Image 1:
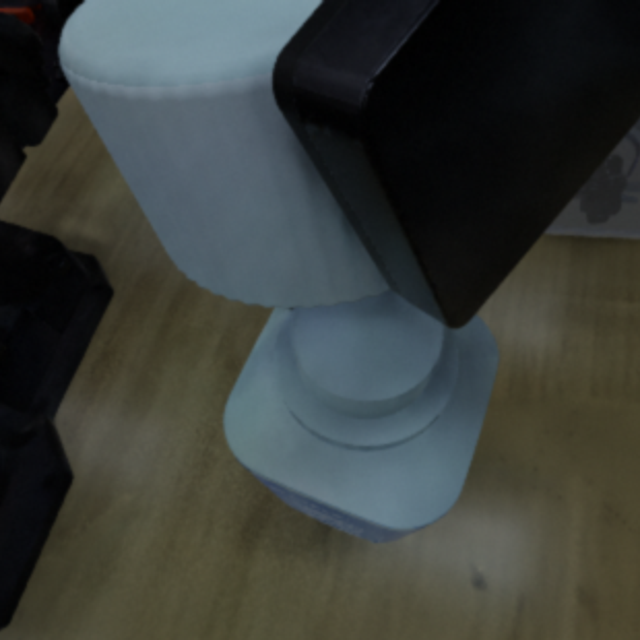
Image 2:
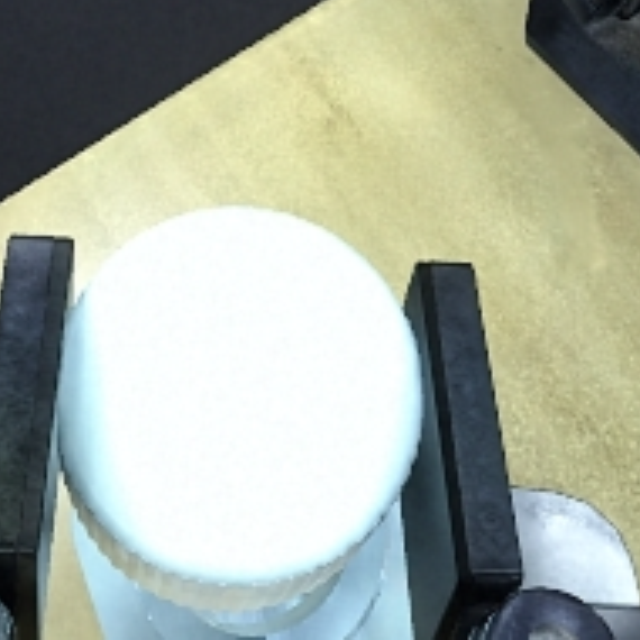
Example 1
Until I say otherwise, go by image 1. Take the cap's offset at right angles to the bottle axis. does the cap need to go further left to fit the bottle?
no
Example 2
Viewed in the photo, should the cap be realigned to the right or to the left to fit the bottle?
Right
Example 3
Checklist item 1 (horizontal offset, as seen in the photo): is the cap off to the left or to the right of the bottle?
Left
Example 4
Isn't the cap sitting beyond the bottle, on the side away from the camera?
Yes
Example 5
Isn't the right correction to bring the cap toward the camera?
Yes
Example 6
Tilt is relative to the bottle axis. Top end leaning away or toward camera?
away
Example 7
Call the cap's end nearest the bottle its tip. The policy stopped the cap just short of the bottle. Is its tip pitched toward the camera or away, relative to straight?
Its tip is pitched toward the camera.
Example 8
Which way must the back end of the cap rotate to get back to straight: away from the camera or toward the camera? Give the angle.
Toward the camera, 12.1°
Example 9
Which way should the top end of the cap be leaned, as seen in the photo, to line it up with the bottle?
Right
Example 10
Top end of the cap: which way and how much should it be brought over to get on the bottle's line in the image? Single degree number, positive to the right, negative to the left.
7.9°
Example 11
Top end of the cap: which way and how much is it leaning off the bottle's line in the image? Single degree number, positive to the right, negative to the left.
-7.9°
